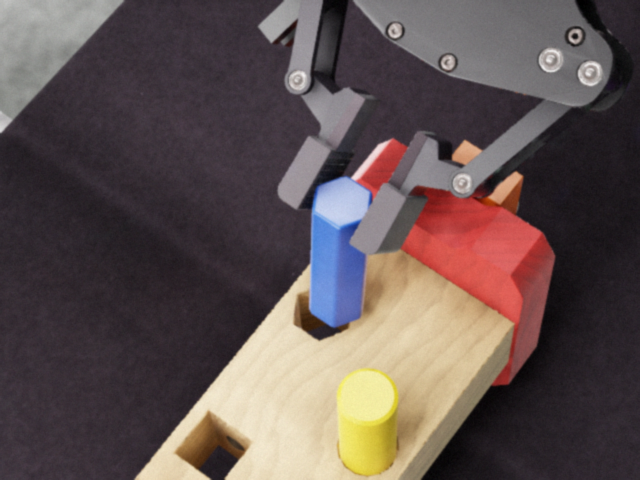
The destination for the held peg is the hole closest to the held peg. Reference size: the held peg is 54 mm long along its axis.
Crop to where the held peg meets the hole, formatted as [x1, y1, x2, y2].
[230, 180, 430, 380]
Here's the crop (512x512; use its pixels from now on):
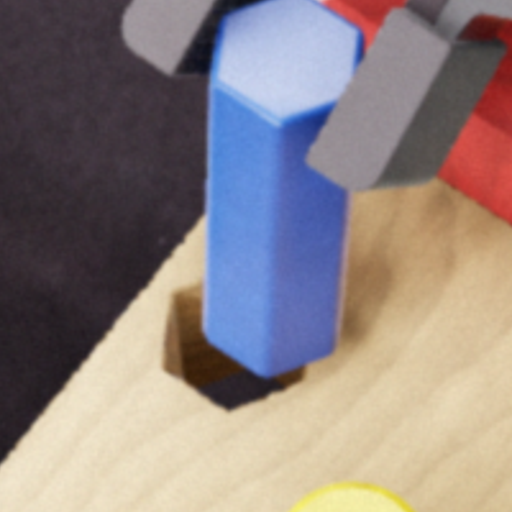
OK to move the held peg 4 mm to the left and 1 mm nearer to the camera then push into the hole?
Not yet. Swing the held peg's rear end 3° to the left and 5° nearer to the camera, pivoting on its leading end. Then make that move, and guide it straight in.
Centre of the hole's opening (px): (236, 335)
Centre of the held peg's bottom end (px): (274, 315)
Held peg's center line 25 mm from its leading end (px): (280, 200)
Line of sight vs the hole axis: 23°
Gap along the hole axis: 2 mm
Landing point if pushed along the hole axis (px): (274, 323)
